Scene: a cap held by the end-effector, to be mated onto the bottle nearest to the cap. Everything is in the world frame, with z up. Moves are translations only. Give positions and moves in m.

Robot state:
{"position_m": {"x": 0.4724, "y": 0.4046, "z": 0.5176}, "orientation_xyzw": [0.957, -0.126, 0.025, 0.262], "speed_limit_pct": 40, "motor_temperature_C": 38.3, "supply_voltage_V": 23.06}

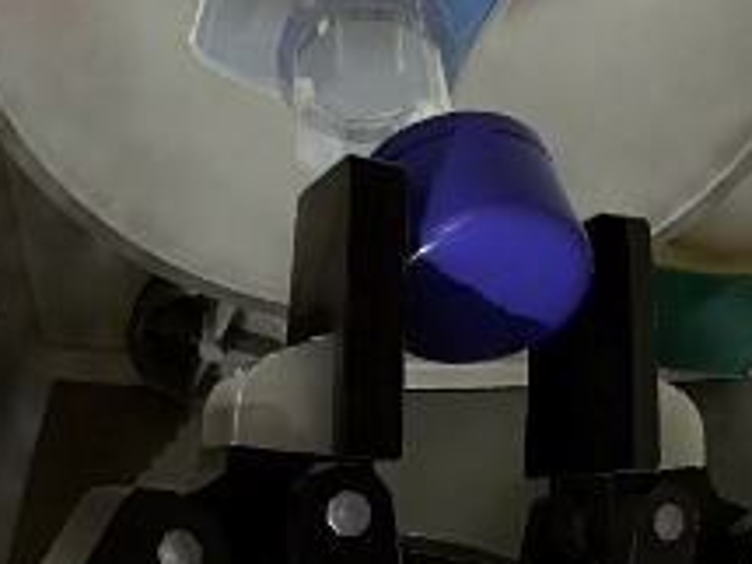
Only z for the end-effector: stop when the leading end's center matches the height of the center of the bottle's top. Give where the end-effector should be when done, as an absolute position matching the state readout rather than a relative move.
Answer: {"x": 0.4724, "y": 0.4046, "z": 0.5064}
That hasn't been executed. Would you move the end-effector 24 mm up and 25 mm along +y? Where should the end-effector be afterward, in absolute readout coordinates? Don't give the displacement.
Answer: {"x": 0.4724, "y": 0.4296, "z": 0.5416}
